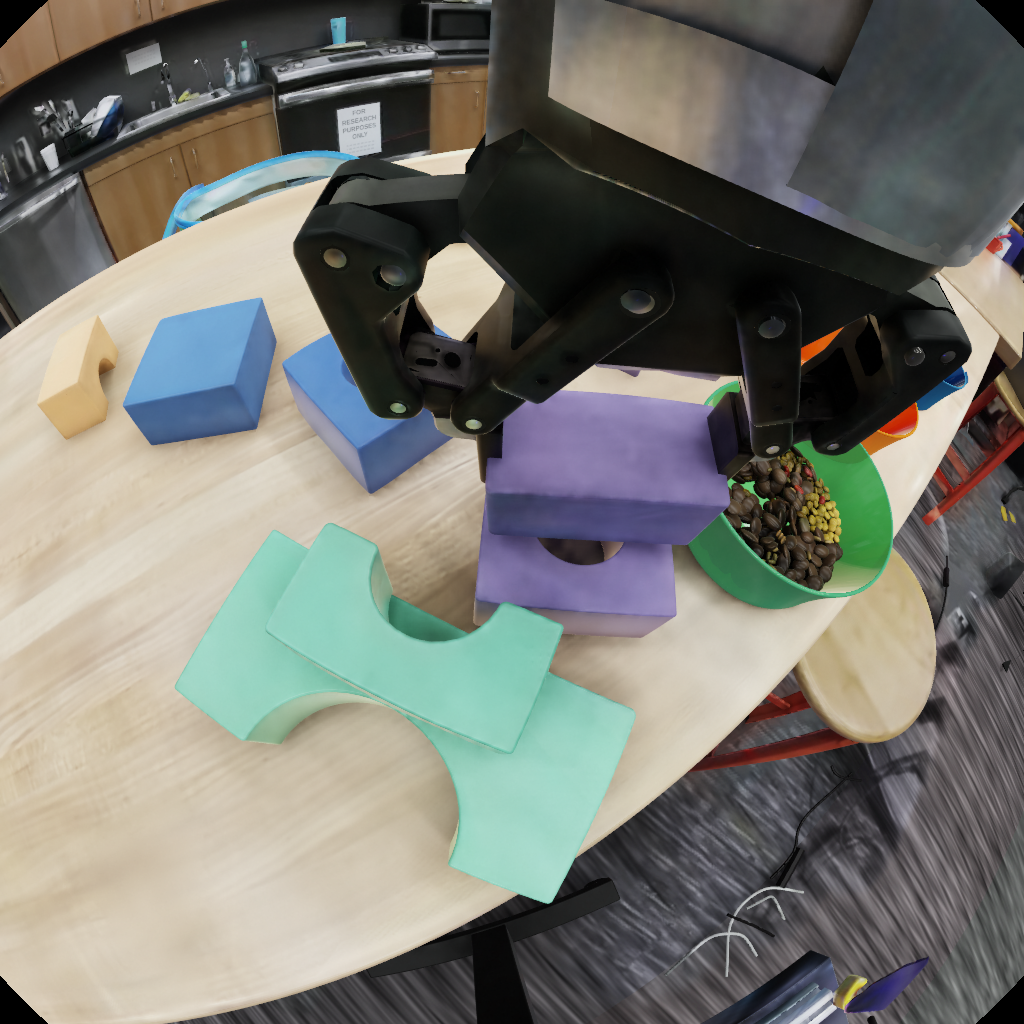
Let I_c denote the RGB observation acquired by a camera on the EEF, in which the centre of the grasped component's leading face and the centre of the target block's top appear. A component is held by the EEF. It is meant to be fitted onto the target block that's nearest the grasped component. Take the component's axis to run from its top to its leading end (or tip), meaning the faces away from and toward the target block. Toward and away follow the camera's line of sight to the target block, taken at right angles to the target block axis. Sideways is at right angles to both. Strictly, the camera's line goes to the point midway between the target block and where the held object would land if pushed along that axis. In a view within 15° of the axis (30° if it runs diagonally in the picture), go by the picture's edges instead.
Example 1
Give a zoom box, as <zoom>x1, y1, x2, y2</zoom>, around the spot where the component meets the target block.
<zoom>340, 370, 730, 760</zoom>
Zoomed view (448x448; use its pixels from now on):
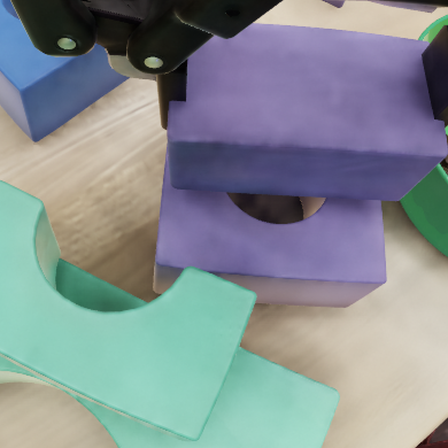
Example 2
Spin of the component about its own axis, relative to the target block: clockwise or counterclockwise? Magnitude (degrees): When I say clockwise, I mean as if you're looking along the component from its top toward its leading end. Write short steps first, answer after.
Across its leading end, its midline runs from x=174, y=134 to x=397, y=149
Matched to the target block, that would run from x=174, y=131 to x=397, y=151
So it's rolled about 2° counterclockwise
Answer: 2° counterclockwise
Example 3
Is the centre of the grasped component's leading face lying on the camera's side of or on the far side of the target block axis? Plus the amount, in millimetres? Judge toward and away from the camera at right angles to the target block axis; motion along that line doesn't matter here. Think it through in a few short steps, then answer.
Leading end at x=289, y=141, target block at x=277, y=170
Gap along the axis ≈ 10.0 mm
Pushed straight on, it lands at x=282, y=156
Its miss has a component of 14.8 px away from the camera
Scale that way ≈ 2.47 px/mm
Offset = 14.8 / 2.47 = 6.0 mm
Answer: 6.0 mm to the far side
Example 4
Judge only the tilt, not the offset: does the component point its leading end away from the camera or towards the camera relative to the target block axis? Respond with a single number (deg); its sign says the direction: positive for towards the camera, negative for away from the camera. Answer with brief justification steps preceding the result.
Leading end at x=289, y=141
30 mm back along its center line: x=309, y=96
If it were straight, that would be at x=314, y=88
The difference has a component of 9.0 px towards the camera
At about 2.68 px/mm, that's 9.0 / 2.68 = 3.4 mm
Its top leans asin(3.4 / 30) = 7° that way, so its leading end points away from the camera
Answer: -7
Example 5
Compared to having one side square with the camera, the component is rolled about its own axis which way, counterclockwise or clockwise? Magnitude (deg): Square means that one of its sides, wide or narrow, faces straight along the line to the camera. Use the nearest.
23° counterclockwise
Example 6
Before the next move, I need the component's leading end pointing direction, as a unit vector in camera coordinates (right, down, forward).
[-0.04, 0.39, 0.92]
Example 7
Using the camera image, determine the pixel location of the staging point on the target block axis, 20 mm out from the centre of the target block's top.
x=291, y=139
